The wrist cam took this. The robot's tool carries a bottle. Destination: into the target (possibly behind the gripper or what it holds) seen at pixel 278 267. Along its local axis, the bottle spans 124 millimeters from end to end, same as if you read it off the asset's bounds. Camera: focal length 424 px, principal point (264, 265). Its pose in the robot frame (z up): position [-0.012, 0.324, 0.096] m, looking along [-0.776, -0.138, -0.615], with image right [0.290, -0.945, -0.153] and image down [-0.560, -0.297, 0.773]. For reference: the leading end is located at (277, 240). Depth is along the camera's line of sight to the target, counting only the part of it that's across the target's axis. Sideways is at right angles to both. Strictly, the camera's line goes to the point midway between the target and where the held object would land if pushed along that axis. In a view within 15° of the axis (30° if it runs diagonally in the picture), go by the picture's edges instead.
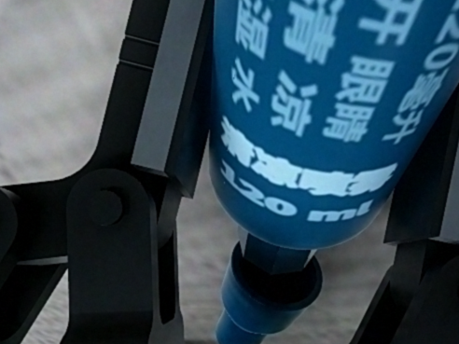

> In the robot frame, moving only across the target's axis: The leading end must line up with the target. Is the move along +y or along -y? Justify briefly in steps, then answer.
Move right ≈ 4.2 mm, along [-0.02, -0.96, 0.26]
Move to the far side ≈ -0.9 mm, along [0.00, -0.26, -0.97]
y: 4.2 × -0.96 + -0.9 × -0.26 = -3.8 mm
=> -y
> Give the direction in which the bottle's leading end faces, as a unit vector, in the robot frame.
[-0.98, -0.13, -0.12]
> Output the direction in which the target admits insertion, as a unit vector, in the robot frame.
[-1.00, 0.02, 0.00]
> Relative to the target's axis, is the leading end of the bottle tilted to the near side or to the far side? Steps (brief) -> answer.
If it were straight, the bottle would be seen about 43° from end-on
It's seen about 35° from end-on
Its tail end leans 43 - 35 = 8° to the near side, so its leading end points to the far side
=> far side
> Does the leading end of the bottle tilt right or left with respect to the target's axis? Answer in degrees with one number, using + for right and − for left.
7
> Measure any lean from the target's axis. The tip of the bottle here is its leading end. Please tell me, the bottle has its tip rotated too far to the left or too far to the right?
Too far to the right.
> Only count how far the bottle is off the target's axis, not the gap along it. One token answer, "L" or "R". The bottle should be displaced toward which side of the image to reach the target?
R
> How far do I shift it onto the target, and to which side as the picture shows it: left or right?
4.2 mm to the right
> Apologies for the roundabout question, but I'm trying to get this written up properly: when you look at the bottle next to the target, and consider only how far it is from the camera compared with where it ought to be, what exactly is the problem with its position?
It's too far from the camera
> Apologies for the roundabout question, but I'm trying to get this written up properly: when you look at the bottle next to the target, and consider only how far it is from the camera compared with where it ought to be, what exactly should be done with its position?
Move it closer to the camera
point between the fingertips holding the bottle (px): (333, 42)
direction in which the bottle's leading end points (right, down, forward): [-0.14, 0.50, 0.85]
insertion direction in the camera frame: [-0.31, 0.55, 0.77]
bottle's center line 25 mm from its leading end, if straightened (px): (313, 174)
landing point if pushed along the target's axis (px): (267, 258)
